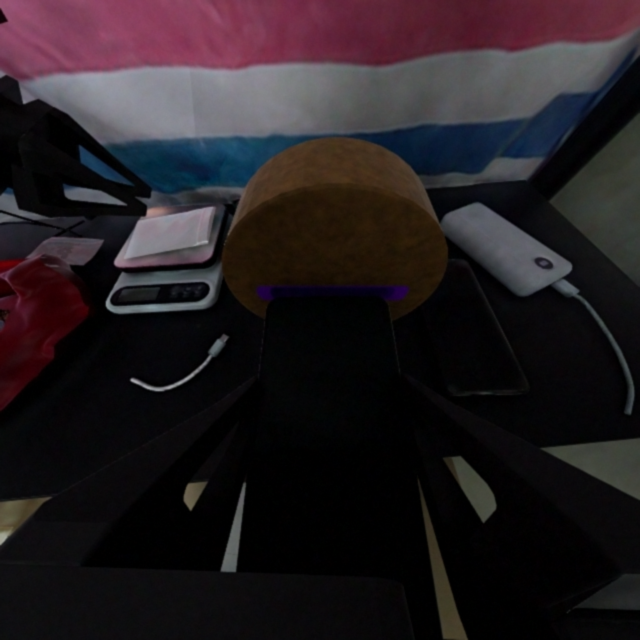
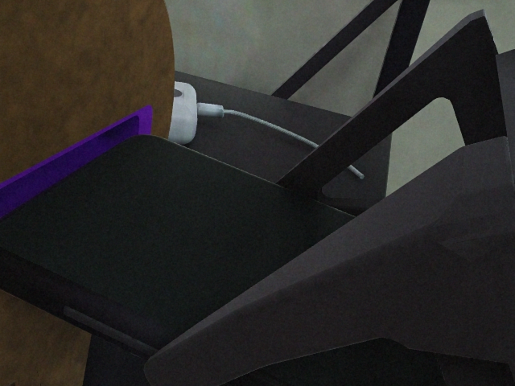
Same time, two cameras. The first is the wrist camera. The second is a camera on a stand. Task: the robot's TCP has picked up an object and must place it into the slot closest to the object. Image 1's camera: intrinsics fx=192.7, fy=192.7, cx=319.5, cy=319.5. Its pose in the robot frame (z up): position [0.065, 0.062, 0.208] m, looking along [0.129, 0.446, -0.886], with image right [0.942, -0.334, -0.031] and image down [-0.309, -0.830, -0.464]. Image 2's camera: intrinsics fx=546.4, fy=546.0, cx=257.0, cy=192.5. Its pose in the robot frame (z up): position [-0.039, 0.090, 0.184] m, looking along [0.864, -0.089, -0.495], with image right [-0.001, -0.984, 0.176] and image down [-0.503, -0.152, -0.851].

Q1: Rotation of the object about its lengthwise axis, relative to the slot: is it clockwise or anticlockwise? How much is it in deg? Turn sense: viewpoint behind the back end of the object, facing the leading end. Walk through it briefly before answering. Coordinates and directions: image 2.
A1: Across its leading end, its midline runs from (65, 197) to (68, 170)
Matched to the slot, that would run from (65, 197) to (68, 170)
So it's rolled about 0°
Answer: 0°

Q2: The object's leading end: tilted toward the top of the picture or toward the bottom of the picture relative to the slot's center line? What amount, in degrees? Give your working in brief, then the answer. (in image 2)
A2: Leading end at (66, 184)
50 mm back along its center line: (234, 257)
If it were straight, that would be at (236, 247)
The difference has a component of 11.1 px toward the bottom of the picture
At about 3.99 px/mm, that's 11.1 / 3.99 = 2.8 mm
Its back end leans asin(2.8 / 50) = 3° that way, so its leading end points toward the top of the picture
Answer: 3° up

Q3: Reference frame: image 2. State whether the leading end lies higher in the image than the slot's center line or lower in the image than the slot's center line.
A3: lower

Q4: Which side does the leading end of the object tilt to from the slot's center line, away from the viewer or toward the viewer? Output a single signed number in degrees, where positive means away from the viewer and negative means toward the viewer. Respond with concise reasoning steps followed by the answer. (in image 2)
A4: Leading end at (66, 184)
50 mm back along its center line: (234, 257)
If it were straight, that would be at (236, 247)
The difference has a component of 2.6 px away from the viewer
At about 0.86 px/mm, that's 2.6 / 0.86 = 3.0 mm
Its back end leans asin(3.0 / 50) = 3° that way, so its leading end points toward the viewer
Answer: -3
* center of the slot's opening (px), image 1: (331, 293)
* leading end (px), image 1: (326, 298)
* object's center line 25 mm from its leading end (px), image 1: (327, 335)
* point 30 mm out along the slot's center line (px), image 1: (332, 336)
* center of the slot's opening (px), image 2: (63, 174)
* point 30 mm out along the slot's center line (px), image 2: (160, 209)
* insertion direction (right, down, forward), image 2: [-0.92, -0.32, 0.21]
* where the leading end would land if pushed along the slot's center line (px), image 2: (56, 180)
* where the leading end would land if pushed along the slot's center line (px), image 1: (326, 294)
